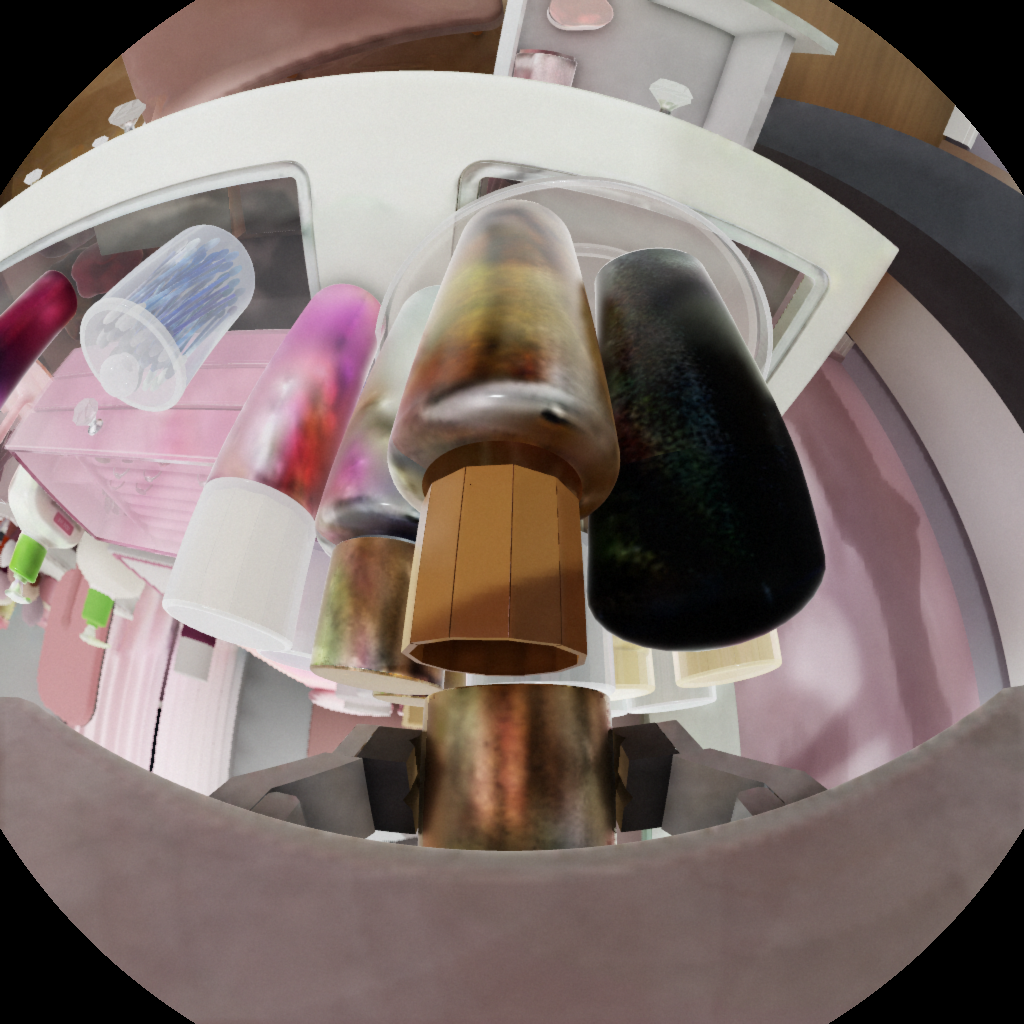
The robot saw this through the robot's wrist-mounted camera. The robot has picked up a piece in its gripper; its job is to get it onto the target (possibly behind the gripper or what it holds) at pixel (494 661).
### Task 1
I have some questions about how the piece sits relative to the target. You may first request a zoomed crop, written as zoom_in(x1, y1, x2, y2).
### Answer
zoom_in(270, 490, 640, 860)
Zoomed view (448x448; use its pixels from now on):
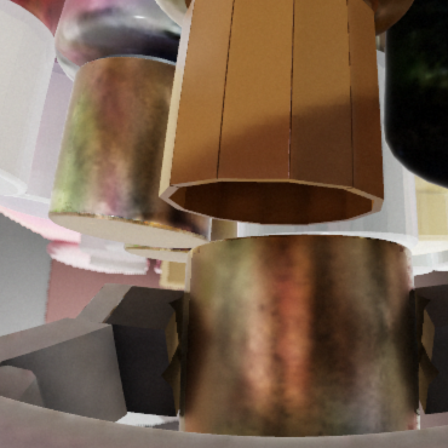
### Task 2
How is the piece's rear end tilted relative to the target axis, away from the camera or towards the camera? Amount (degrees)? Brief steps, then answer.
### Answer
If it were straight, the piece would be seen about 84° from end-on
It's seen about 78° from end-on
Its rear end leans 84 - 78 = 6° towards the camera, so its leading end points away from the camera
So: 6 degrees towards
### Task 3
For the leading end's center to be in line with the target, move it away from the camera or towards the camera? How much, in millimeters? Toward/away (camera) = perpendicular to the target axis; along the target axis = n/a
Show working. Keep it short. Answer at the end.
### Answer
Leading end at (299, 261), target at (272, 208)
Gap along the axis ≈ 6.6 mm
Pushed straight on, it lands at (299, 226)
Its miss has a component of 17.5 px away from the camera
Scale that way ≈ 1.08 px/mm
Offset = 17.5 / 1.08 = 16.2 mm
So: 16.2 mm towards
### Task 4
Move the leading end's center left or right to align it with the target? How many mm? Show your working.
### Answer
Leading end at (299, 261), target at (272, 208)
Gap along the axis ≈ 6.6 mm
Pushed straight on, it lands at (299, 226)
Its miss has a component of 27.8 px right
Scale that way ≈ 6.0 px/mm
Offset = 27.8 / 6.0 = 4.6 mm
So: 4.6 mm left
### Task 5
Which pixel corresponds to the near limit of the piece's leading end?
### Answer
(303, 233)
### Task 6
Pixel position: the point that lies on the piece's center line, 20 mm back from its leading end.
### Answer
(300, 370)
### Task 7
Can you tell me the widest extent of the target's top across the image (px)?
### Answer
223
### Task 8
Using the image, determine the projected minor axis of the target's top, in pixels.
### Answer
47
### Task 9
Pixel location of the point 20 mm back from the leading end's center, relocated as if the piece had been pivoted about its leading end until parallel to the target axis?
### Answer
(297, 369)
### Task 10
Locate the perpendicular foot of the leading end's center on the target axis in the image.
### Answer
(271, 250)
